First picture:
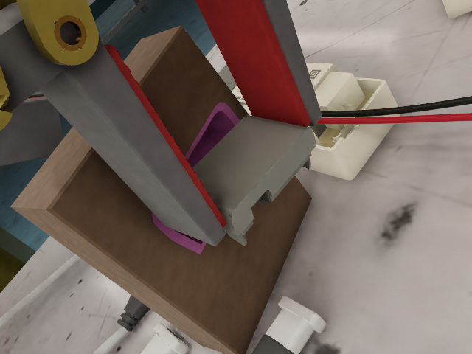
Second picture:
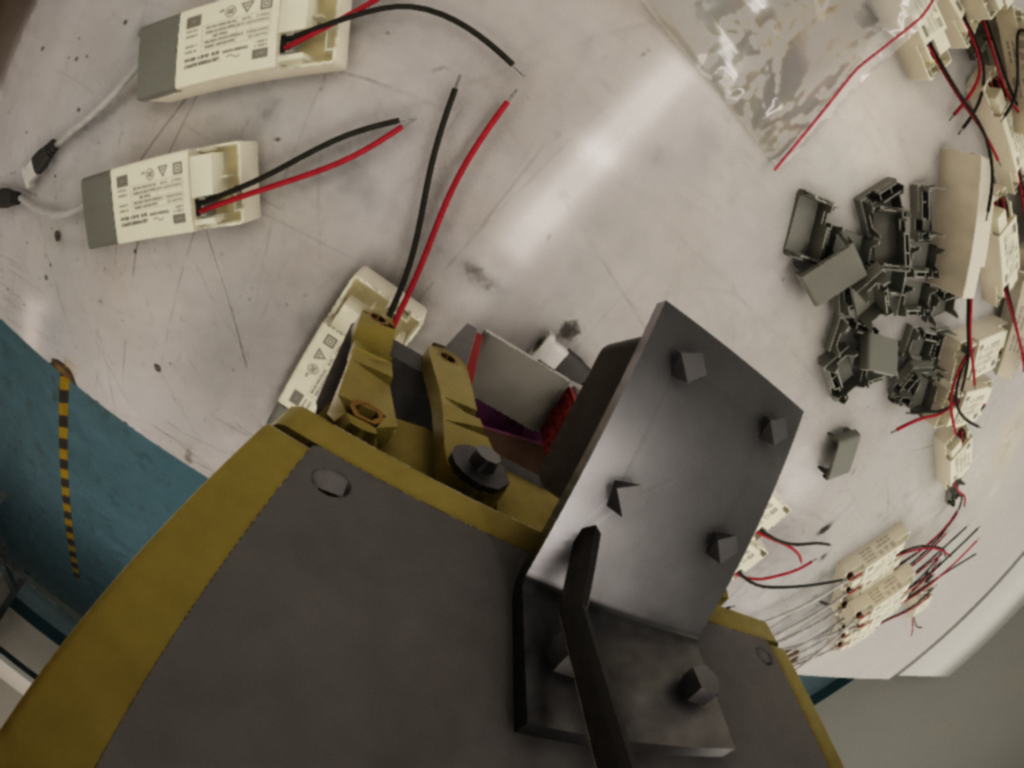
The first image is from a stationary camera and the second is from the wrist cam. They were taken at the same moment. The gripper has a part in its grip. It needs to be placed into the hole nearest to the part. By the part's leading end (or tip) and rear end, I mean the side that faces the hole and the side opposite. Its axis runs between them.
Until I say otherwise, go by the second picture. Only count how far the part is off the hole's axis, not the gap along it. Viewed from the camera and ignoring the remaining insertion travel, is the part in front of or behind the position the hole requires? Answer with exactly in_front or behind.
in_front
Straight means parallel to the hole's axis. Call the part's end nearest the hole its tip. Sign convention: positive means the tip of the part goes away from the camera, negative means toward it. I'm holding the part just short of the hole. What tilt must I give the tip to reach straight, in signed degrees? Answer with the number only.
13
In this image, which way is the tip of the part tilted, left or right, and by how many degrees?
Left, 7 degrees
